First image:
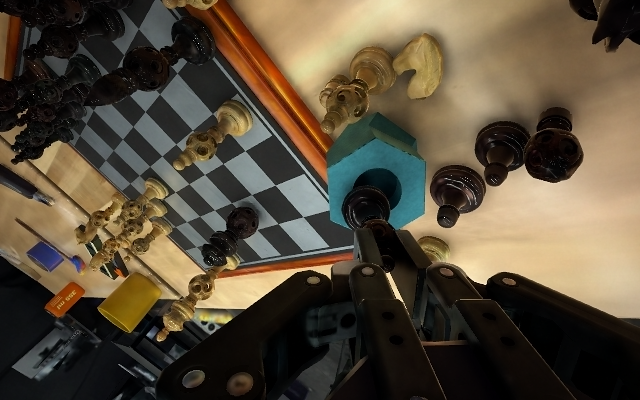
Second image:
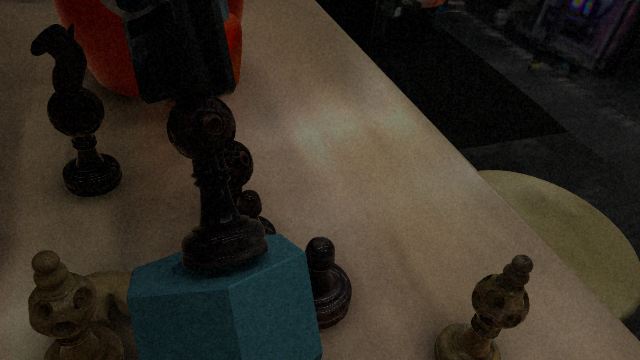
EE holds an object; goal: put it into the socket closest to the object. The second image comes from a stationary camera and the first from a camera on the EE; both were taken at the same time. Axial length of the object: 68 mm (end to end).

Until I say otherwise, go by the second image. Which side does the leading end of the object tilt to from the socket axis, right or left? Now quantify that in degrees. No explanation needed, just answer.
0 degrees
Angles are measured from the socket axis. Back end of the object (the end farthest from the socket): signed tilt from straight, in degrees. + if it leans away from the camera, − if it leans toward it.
2°
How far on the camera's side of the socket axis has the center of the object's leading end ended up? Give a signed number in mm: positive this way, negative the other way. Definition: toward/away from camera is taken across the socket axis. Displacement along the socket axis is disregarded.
10.3
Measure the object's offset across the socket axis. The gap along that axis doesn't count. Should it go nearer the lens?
No
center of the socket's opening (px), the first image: (376, 192)
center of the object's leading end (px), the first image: (364, 207)
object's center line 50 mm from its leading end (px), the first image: (378, 248)
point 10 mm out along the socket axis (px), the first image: (379, 198)
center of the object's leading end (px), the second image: (227, 257)
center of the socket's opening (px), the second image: (215, 260)
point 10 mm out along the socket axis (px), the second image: (209, 232)
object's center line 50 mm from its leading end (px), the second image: (197, 106)
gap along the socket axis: 2.7 mm
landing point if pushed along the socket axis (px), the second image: (228, 265)
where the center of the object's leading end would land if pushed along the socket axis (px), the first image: (364, 205)
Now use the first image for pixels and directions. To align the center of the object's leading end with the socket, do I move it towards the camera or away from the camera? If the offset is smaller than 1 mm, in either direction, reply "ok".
towards
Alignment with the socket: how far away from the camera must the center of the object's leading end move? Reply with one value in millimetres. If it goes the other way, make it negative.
-6.0
